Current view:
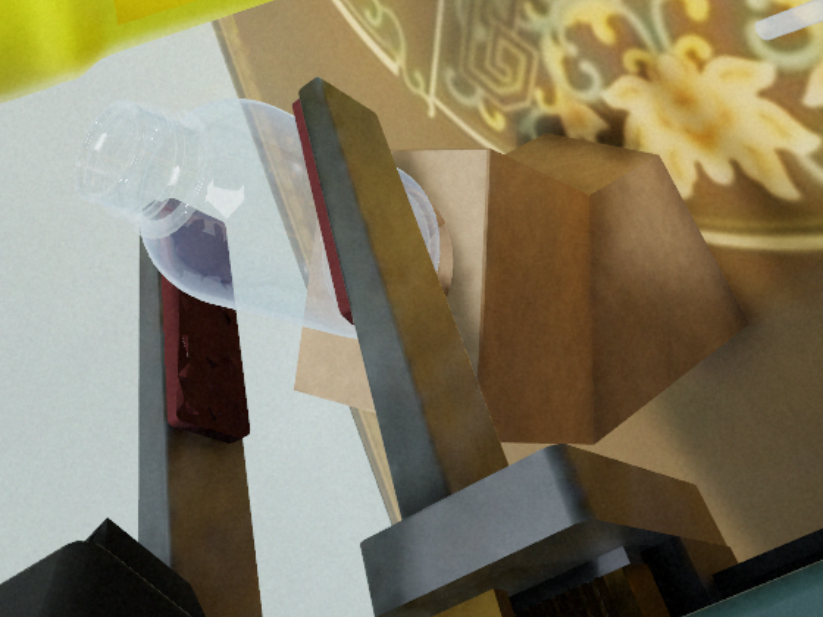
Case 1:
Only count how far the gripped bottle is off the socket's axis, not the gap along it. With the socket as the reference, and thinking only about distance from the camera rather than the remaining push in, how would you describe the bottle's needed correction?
Further from the camera

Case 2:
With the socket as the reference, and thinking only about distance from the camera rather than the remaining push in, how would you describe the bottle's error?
Closer to the camera than the target

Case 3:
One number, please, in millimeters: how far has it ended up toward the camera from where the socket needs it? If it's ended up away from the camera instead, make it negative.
+15.6 mm

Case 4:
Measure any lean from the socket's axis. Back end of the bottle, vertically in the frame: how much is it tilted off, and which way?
3°, up
